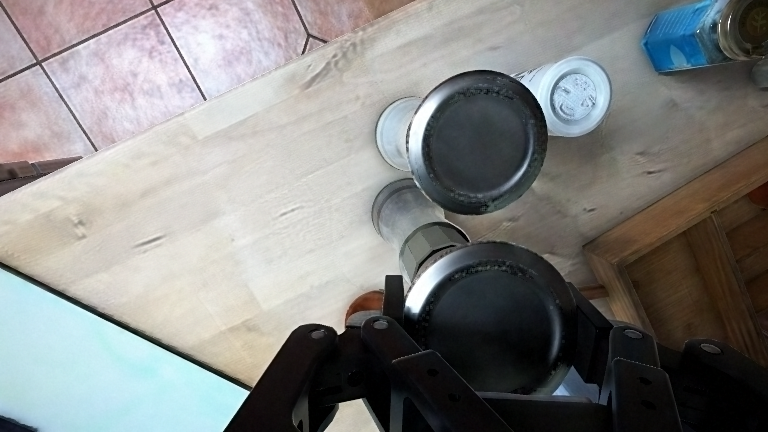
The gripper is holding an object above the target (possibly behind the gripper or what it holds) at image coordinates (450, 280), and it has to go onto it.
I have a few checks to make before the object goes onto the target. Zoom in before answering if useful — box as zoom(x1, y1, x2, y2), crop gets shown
zoom(350, 150, 600, 400)
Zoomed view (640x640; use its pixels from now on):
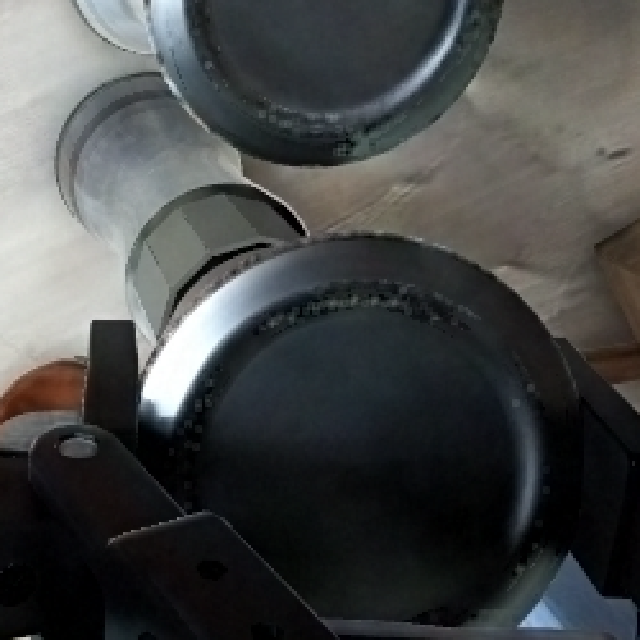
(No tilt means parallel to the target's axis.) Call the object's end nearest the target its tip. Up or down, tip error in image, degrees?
Down 12°
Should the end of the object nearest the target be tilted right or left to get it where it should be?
left
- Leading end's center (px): (281, 370)
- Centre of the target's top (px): (258, 333)
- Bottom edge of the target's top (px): (254, 426)
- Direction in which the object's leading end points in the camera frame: [0.01, -0.03, 1.00]
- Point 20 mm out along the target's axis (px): (284, 373)
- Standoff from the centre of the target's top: 17.2 mm
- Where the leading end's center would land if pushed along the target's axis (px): (258, 336)
